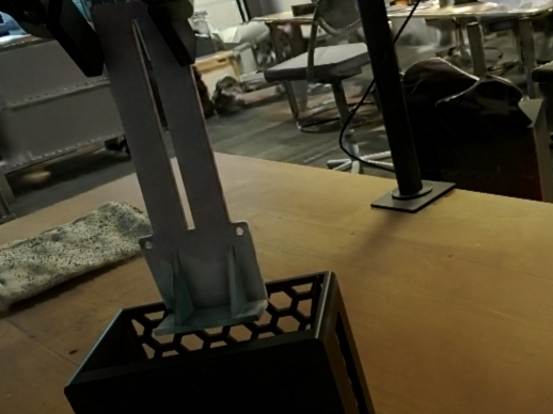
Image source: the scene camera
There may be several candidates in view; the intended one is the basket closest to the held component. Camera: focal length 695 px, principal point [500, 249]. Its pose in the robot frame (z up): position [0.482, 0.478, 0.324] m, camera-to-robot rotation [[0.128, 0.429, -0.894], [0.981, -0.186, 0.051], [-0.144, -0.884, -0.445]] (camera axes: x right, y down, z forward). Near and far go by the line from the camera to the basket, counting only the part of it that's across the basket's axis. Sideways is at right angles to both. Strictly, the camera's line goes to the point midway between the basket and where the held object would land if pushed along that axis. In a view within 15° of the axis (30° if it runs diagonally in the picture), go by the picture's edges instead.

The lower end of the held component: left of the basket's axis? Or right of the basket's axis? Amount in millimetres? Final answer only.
Right, 1.3 mm

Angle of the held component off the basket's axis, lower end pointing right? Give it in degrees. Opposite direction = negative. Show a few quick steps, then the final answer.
Lower end at [214, 319]
50 mm back along its center line: [192, 233]
If it were straight, that would be at [183, 239]
The difference has a component of 10.7 px right
At about 2.04 px/mm, that's 10.7 / 2.04 = 5.2 mm
Its back end leans asin(5.2 / 50) = 6° that way, so its lower end points left
Answer: -6

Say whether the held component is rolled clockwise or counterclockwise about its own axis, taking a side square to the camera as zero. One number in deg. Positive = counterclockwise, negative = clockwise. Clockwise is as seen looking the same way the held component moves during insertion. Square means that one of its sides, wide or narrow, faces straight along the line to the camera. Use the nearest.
-19

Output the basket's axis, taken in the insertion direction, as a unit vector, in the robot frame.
[0.00, 0.00, -1.00]

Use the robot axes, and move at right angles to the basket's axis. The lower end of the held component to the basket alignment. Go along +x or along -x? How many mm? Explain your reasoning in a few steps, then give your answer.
Move right ≈ -1.3 mm, along [-0.38, 0.92, 0.00]
Move farther from the camera ≈ 10.6 mm, along [-0.92, -0.38, 0.00]
x: -1.3 × -0.38 + 10.6 × -0.92 = -9.3 mm
Answer: -x, 9.3 mm

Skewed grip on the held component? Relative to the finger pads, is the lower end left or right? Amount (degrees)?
Left, 1°

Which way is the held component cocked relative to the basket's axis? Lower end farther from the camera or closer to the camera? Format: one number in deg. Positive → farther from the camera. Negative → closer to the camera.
-8

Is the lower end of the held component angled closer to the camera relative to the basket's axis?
Yes

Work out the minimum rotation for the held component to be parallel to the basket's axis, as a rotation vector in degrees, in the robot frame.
[3, 10, 0]

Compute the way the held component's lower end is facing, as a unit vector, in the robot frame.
[0.17, -0.04, -0.98]

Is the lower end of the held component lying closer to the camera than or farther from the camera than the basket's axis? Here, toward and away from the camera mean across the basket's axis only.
Closer

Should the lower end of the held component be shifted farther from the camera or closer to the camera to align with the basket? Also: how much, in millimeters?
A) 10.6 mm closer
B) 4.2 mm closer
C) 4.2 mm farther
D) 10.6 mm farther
D

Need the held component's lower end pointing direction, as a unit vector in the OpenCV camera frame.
[0.12, 0.95, 0.29]

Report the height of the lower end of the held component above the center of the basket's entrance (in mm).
4.4 mm

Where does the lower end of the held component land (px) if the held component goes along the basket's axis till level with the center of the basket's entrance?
[217, 326]

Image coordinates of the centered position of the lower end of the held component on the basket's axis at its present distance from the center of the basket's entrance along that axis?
[209, 312]

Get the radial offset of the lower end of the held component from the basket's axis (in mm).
10.7 mm
